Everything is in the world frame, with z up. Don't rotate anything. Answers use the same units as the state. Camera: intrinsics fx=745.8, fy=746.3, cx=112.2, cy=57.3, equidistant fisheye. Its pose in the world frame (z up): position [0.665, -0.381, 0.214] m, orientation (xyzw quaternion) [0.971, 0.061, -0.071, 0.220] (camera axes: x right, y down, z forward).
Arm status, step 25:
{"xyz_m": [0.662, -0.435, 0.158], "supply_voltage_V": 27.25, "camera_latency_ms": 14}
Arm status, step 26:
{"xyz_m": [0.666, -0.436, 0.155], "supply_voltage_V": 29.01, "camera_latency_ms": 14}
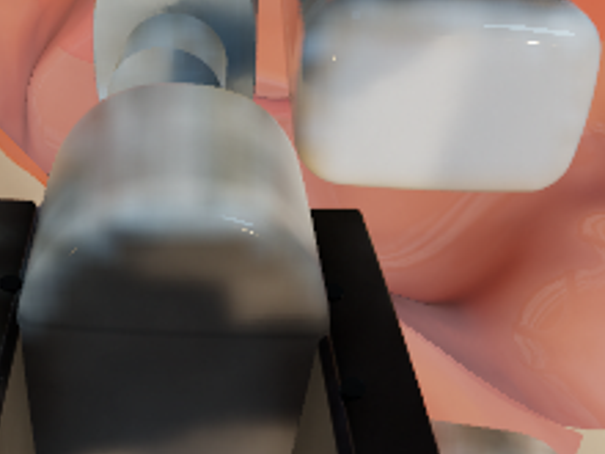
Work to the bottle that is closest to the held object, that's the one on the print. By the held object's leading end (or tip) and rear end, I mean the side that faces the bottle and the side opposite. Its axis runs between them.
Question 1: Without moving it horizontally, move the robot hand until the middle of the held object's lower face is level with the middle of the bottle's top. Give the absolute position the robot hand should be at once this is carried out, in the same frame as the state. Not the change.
[0.666, -0.436, 0.116]
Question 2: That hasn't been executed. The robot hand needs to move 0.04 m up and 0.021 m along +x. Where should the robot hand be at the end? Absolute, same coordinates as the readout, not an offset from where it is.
[0.687, -0.436, 0.195]
